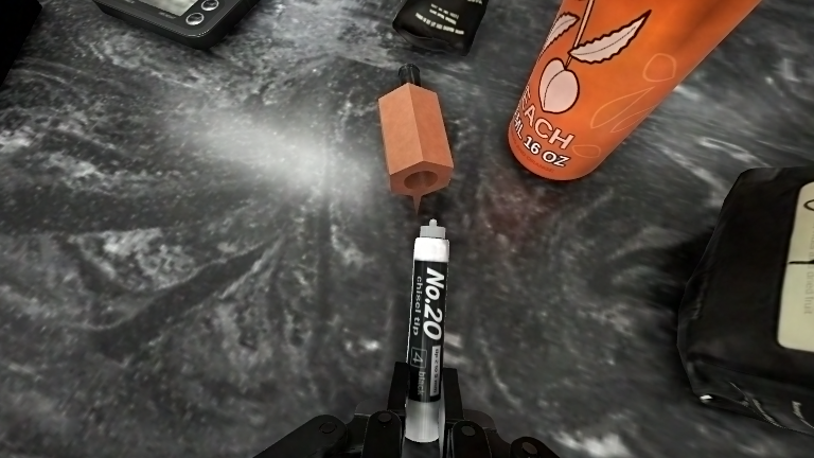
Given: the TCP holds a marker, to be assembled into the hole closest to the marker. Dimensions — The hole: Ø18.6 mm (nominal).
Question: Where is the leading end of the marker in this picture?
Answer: (433, 218)
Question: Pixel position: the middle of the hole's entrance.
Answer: (420, 180)
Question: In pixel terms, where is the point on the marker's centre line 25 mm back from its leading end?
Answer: (430, 268)
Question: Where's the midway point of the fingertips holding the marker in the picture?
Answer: (423, 386)
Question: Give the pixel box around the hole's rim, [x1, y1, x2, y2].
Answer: [403, 170, 438, 189]
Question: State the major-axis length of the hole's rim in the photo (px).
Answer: 35
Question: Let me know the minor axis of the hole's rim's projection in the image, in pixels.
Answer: 17
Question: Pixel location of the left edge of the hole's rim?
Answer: (403, 184)
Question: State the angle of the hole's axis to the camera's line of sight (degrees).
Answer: 60
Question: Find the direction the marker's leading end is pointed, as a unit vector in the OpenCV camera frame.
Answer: [0.07, -0.99, 0.10]
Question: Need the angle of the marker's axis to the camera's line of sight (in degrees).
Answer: 82
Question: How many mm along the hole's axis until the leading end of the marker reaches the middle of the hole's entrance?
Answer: 23.0 mm
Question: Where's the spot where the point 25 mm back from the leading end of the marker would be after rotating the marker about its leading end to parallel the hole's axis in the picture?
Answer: (442, 266)
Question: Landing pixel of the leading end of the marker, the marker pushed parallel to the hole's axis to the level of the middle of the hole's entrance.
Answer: (425, 179)
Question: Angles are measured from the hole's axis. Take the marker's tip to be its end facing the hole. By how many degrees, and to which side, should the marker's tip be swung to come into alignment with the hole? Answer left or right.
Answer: 14 degrees, left
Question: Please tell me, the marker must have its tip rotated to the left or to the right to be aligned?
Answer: To the left.
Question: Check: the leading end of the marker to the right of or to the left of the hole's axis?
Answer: Right
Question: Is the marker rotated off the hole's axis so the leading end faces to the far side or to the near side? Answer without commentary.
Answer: Near side
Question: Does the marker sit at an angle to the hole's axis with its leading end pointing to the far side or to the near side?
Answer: Near side
